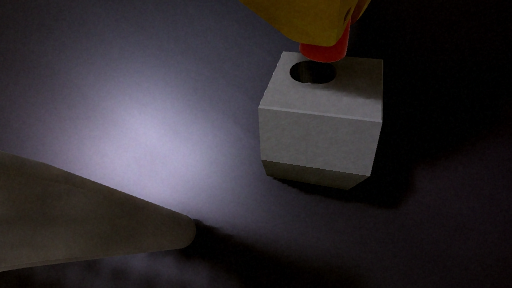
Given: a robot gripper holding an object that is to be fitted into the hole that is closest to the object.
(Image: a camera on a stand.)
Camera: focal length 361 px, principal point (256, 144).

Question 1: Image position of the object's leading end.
(322, 51)

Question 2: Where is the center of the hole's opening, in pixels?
(313, 71)

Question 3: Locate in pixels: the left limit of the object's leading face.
(298, 48)

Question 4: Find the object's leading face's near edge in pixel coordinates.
(321, 63)

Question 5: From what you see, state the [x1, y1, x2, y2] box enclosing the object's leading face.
[298, 40, 345, 63]

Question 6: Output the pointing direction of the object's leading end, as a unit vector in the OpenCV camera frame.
[-0.03, 0.74, 0.67]

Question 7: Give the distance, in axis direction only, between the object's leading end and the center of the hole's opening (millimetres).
10.1 mm

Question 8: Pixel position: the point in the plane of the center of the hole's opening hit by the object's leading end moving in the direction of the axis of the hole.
(320, 77)

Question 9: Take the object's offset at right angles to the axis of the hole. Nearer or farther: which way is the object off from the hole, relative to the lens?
Nearer

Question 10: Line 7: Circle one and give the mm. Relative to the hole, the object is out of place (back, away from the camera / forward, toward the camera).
Forward, toward the camera, 3.6 mm

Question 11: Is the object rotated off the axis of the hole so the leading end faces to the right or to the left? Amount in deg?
Left, 4.4°

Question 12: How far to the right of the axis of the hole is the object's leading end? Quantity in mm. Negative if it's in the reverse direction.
+2.7

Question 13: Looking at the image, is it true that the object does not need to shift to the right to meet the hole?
Yes
